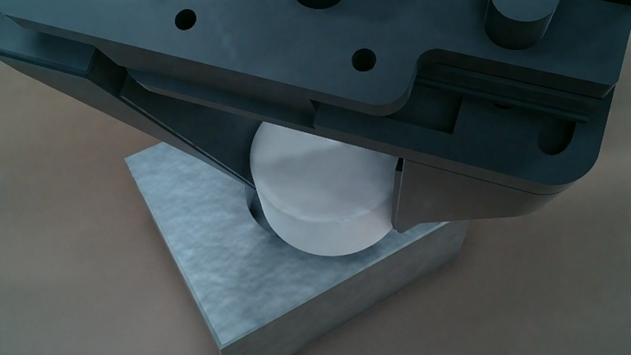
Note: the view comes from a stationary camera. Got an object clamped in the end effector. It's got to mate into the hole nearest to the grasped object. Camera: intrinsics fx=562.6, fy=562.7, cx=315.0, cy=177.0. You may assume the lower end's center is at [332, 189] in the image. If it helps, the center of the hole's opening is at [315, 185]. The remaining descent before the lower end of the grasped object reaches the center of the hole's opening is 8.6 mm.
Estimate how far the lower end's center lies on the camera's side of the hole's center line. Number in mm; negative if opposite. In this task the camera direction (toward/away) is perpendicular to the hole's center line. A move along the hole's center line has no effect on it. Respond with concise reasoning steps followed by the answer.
Lower end at [332, 189], hole at [315, 185]
Gap along the axis ≈ 8.6 mm
Pushed straight in, it lands at [332, 207]
Its miss has a component of 22.8 px towards the camera
Scale that way ≈ 2.8 px/mm
Offset = 22.8 / 2.8 = 8.1 mm
=> 8.1
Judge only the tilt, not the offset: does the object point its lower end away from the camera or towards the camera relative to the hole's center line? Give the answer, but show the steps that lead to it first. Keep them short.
If it were straight, the object would be seen about 37° from end-on
It's seen about 29° from end-on
Its tail end leans 37 - 29 = 8° towards the camera, so its lower end points away from the camera
=> away
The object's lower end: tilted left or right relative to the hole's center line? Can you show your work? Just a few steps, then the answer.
Lower end at [332, 189]
10 mm back along its center line: [330, 170]
If it were straight, that would be at [332, 165]
The difference has a component of 2.0 px left
At about 3.9 px/mm, that's 2.0 / 3.9 = 0.5 mm
Its tail end leans asin(0.5 / 10) = 3° that way, so its lower end points right
=> right
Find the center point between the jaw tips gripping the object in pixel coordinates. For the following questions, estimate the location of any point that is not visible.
[329, 187]
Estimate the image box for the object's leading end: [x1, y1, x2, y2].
[261, 130, 405, 256]
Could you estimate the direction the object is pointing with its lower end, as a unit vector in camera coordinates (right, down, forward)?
[0.08, 0.50, 0.86]
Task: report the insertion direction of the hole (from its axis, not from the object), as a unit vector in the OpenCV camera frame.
[0.03, 0.62, 0.79]
